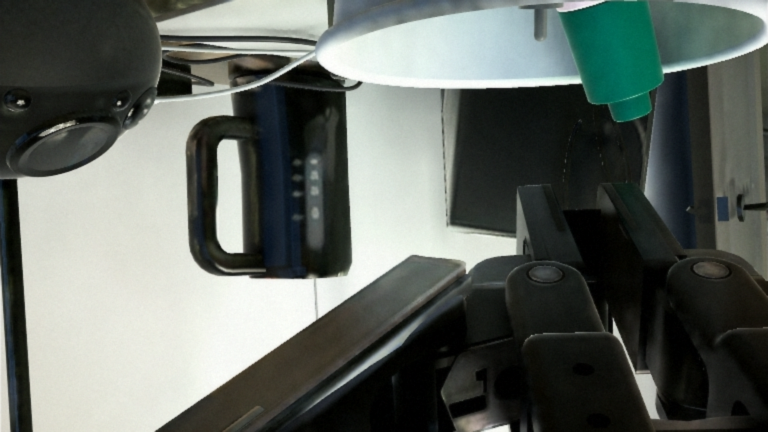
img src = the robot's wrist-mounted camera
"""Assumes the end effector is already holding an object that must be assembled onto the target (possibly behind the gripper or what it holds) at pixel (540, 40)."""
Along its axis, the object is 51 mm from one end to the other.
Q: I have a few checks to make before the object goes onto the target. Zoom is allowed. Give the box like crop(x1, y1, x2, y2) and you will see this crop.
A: crop(460, 0, 740, 280)
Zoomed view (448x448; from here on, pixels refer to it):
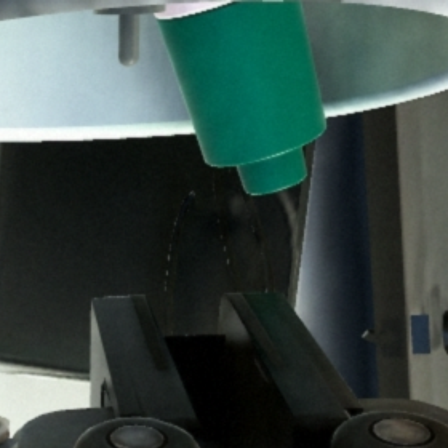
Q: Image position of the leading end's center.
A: (181, 337)
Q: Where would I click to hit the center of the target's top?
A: (129, 65)
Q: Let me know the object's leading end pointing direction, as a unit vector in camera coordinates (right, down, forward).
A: [-0.03, -1.00, 0.04]
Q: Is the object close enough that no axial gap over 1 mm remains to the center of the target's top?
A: no
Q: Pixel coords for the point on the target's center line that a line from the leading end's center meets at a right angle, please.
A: (142, 339)
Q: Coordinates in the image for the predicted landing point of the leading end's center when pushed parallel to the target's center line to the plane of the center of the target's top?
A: (168, 62)
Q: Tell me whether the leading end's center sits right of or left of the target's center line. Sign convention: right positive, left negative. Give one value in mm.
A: 4.8
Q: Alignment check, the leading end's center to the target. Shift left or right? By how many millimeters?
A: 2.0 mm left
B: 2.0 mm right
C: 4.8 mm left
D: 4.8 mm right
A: C
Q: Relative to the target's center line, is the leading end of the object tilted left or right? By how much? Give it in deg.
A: 0°
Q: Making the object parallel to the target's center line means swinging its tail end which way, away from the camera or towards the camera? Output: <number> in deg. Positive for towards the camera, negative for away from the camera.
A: -3
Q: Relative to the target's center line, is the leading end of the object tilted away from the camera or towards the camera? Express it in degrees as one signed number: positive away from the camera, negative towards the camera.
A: 3
